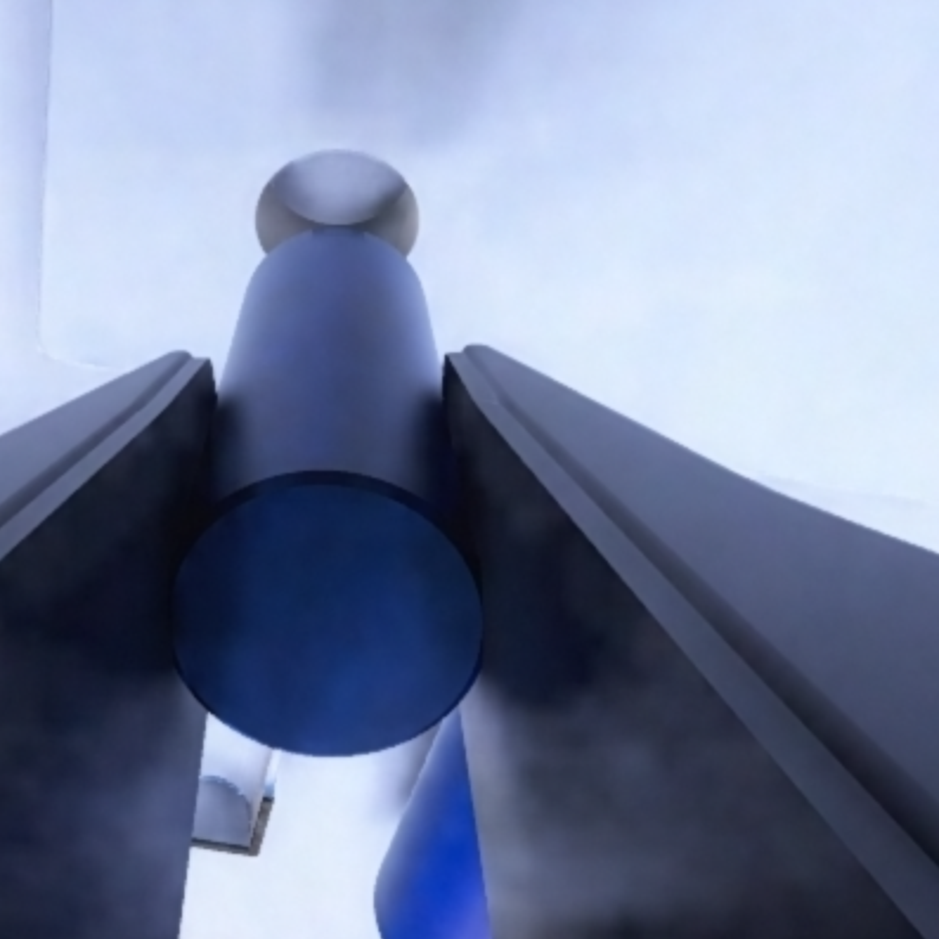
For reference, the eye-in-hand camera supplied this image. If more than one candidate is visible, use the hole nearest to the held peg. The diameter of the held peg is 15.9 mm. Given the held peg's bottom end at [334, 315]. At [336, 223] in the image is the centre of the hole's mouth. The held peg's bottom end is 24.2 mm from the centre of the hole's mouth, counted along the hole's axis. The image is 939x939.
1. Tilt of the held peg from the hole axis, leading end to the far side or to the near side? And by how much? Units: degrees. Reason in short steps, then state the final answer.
Leading end at [334, 315]
30 mm back along its center line: [329, 457]
If it were straight, that would be at [324, 578]
The difference has a component of 103.1 px to the near side
At about 10.81 px/mm, that's 103.1 / 10.81 = 9.5 mm
Its rear end leans asin(9.5 / 30) = 18° that way, so its leading end points to the far side
Answer: far side, 18 degrees
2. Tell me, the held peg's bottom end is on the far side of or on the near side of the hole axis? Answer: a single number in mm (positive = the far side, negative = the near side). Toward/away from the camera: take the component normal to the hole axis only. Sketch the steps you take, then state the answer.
Leading end at [334, 315], hole at [336, 223]
Gap along the axis ≈ 24.2 mm
Pushed straight in, it lands at [339, 176]
Its miss has a component of 46.5 px to the near side
Scale that way ≈ 8.36 px/mm
Offset = 46.5 / 8.36 = 5.6 mm
Answer: -5.6
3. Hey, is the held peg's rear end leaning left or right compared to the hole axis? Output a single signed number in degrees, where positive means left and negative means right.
0
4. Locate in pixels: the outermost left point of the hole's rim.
[255, 220]
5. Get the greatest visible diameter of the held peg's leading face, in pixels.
184 px
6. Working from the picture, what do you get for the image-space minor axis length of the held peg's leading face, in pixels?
174 px
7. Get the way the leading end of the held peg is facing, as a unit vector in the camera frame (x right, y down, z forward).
[0.09, -0.34, 0.94]
